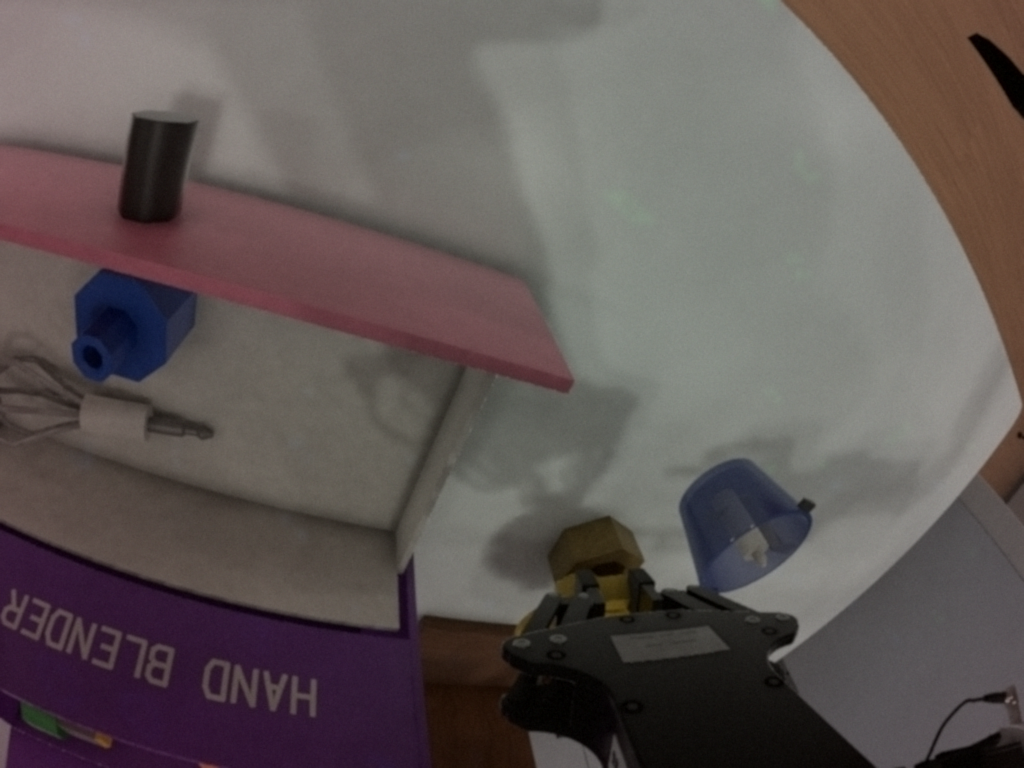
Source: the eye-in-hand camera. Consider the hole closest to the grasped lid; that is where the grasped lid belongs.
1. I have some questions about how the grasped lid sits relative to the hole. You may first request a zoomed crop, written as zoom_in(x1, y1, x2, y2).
zoom_in(490, 510, 650, 670)
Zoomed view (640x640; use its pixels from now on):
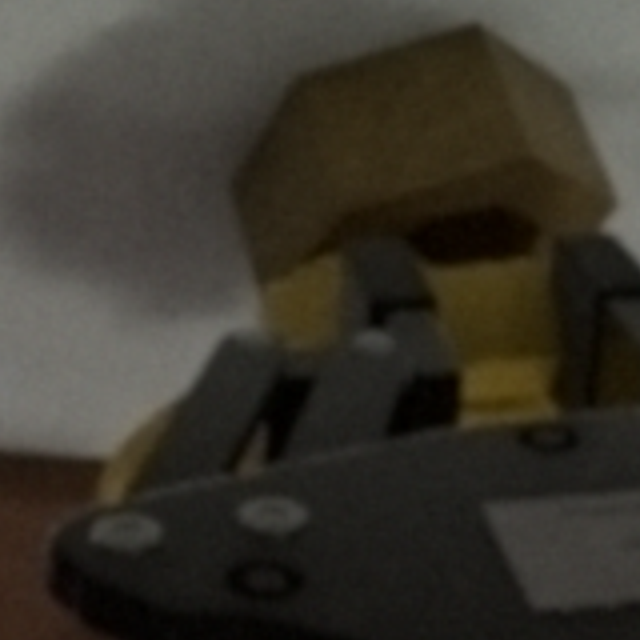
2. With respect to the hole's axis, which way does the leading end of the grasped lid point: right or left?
right
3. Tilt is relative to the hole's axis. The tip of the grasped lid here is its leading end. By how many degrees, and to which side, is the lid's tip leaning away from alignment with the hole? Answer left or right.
4 degrees, right
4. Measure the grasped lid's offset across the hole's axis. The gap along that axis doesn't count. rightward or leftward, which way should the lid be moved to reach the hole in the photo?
rightward
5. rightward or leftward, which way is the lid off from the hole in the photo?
leftward
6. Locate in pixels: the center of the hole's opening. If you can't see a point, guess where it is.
[445, 263]
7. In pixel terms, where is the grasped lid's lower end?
[348, 303]
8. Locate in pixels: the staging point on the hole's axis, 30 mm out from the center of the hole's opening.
[514, 458]
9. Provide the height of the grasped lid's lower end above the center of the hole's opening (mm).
2.9 mm
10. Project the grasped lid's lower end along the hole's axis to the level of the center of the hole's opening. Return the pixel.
[342, 284]
